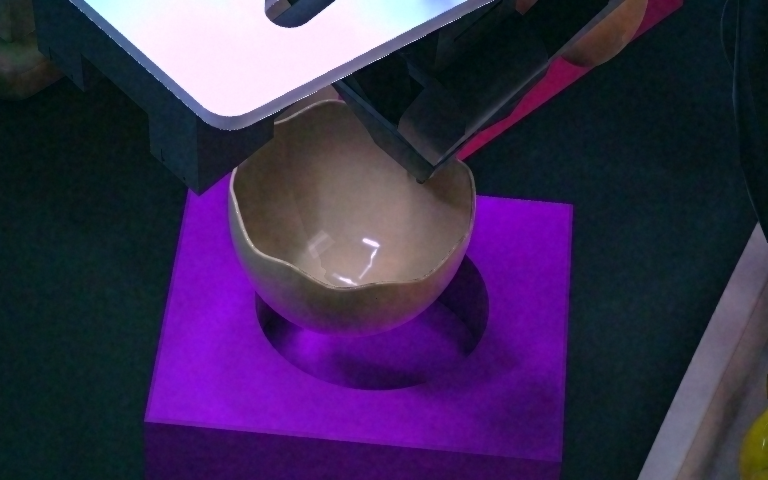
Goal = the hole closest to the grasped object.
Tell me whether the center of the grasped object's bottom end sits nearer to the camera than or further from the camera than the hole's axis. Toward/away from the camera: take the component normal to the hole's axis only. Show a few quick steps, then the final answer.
Leading end at (337, 293), hole at (372, 300)
Gap along the axis ≈ 2.2 mm
Pushed straight in, it lands at (337, 301)
Its miss has a component of 3.0 px nearer to the camera
Scale that way ≈ 3.88 px/mm
Offset = 3.0 / 3.88 = 0.8 mm
=> nearer

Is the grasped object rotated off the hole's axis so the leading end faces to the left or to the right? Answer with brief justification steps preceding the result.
Leading end at (337, 293)
30 mm back along its center line: (354, 189)
If it were straight, that would be at (344, 182)
The difference has a component of 10.3 px to the right
At about 5.52 px/mm, that's 10.3 / 5.52 = 1.9 mm
Its top leans asin(1.9 / 30) = 4° that way, so its leading end points to the left
=> left

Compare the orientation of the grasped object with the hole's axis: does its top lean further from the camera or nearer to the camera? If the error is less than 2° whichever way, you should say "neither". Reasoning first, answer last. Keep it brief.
Leading end at (337, 293)
30 mm back along its center line: (354, 189)
If it were straight, that would be at (344, 182)
The difference has a component of 5.8 px nearer to the camera
At about 3.91 px/mm, that's 5.8 / 3.91 = 1.5 mm
Its top leans asin(1.5 / 30) = 3° that way, so its leading end points further from the camera
=> nearer
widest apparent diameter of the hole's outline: 235 px
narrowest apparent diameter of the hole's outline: 173 px
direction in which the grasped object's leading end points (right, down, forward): [-0.11, 0.65, 0.75]
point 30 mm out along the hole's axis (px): (380, 190)
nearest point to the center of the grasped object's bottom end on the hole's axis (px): (372, 292)
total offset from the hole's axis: 6.7 mm
